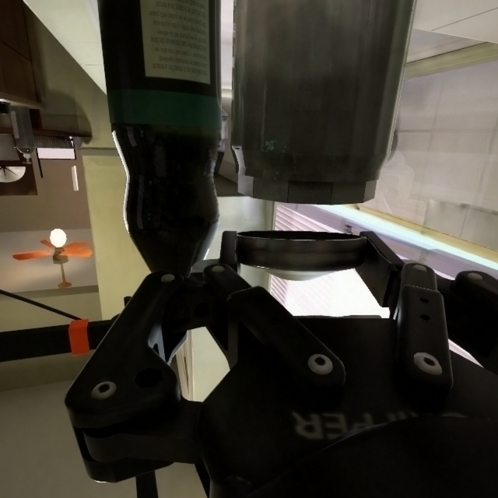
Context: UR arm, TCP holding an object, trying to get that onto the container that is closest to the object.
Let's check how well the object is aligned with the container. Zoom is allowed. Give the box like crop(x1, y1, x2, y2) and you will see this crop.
crop(180, 100, 440, 360)
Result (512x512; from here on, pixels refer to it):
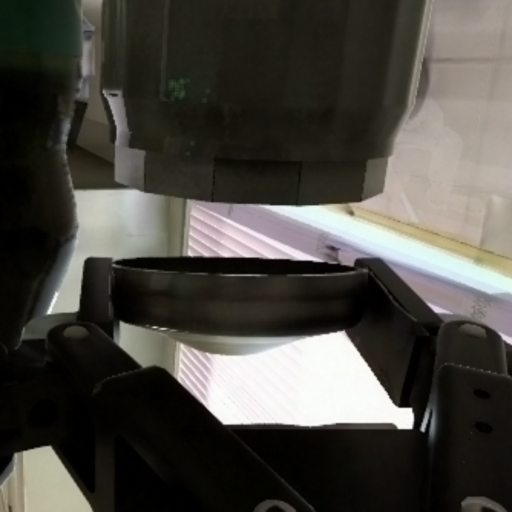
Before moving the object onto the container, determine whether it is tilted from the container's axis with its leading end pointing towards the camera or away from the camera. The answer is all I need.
Away
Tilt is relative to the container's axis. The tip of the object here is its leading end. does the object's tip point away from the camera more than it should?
yes
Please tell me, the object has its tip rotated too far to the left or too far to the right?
Too far to the left.
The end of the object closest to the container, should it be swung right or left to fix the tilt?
It should be swung right.
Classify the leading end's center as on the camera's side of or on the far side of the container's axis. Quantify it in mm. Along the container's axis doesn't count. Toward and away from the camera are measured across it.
Hard to tell from this view: probably between 5.0 mm to the far side and 16.0 mm to the far side. A closer look or another angle would help.
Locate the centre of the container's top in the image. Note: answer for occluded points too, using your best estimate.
(243, 182)
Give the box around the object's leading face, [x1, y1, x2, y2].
[103, 256, 368, 276]
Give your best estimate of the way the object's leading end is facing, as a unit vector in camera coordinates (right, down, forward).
[0.02, -0.99, -0.12]
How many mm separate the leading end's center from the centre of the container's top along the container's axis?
23.1 mm
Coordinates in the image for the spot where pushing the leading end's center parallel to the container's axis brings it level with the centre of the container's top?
(240, 176)
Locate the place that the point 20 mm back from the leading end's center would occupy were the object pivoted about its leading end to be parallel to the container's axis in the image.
(225, 334)
